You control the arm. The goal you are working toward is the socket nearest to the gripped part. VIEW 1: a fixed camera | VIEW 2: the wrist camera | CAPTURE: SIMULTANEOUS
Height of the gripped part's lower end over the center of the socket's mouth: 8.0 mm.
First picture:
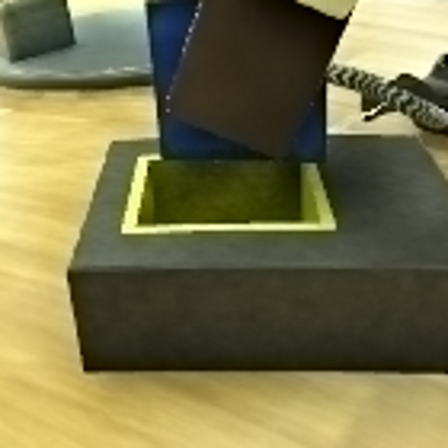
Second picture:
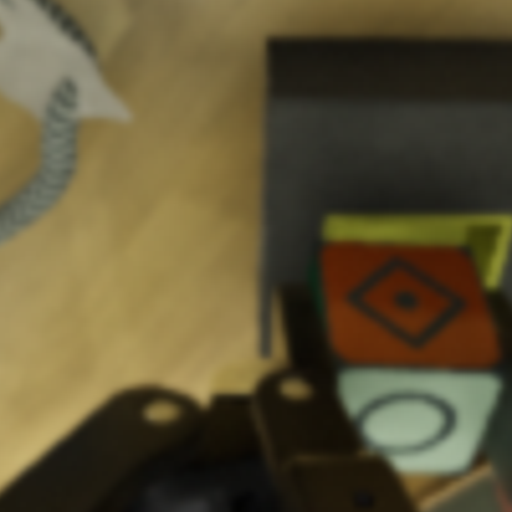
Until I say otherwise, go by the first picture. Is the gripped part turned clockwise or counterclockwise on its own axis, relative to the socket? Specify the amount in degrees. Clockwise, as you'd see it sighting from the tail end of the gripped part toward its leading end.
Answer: clockwise, 3.9°
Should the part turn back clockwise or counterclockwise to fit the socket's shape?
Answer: counterclockwise
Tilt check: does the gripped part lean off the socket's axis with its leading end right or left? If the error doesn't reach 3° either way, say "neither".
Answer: neither
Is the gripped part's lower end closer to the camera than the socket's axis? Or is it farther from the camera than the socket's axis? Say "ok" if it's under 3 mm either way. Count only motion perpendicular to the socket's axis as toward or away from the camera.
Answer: farther
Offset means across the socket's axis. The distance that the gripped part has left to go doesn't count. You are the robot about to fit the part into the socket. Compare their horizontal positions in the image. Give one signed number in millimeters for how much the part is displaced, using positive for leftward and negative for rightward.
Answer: -4.1 mm
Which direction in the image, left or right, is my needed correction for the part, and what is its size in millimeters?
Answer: Left, 4.1 mm
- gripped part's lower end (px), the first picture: (245, 132)
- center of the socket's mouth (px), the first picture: (226, 186)
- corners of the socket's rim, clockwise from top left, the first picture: (148, 159), (302, 155), (321, 223), (135, 226)
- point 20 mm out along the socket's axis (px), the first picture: (219, 85)
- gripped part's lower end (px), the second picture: (378, 296)
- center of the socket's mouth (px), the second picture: (408, 280)
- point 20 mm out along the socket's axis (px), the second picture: (425, 359)
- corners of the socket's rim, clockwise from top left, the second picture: (337, 223), (502, 224), (472, 331), (324, 331)
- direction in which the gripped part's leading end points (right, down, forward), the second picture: [-0.02, -0.62, 0.78]
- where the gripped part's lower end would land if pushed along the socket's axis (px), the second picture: (373, 266)
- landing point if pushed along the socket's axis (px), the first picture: (247, 170)
